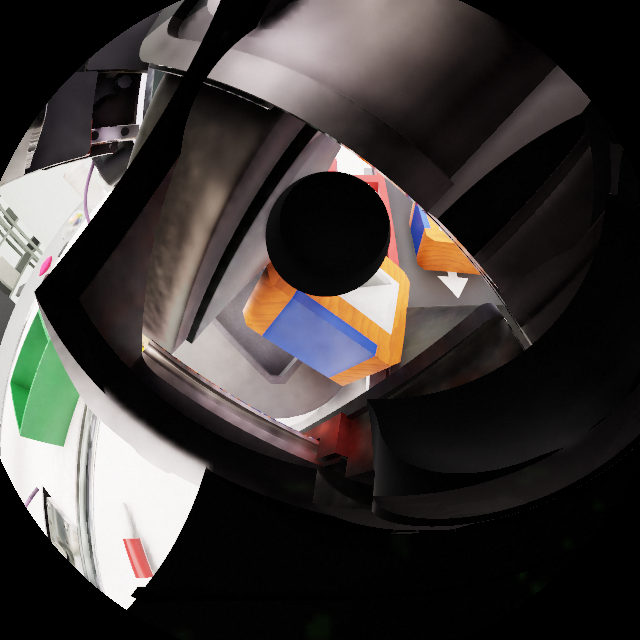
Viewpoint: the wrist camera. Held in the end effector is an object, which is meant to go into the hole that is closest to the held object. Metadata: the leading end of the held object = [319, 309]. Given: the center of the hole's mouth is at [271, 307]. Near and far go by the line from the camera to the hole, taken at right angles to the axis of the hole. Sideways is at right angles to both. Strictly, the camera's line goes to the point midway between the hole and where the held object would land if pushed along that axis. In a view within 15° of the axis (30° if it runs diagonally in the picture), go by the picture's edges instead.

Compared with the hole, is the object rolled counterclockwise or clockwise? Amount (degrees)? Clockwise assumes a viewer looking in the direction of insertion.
Counterclockwise, 14°

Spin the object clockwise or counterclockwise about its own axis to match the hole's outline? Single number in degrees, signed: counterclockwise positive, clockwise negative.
-14

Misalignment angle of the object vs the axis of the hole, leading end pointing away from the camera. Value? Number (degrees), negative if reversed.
3

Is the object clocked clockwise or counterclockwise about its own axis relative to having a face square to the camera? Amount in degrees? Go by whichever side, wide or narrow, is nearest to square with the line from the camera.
Counterclockwise, 16°
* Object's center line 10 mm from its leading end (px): [329, 300]
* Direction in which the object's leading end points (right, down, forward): [-0.50, 0.43, 0.75]

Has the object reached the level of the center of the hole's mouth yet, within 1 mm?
No
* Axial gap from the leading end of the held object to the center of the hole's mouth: 24.3 mm
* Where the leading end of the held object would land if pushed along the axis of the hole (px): [297, 330]
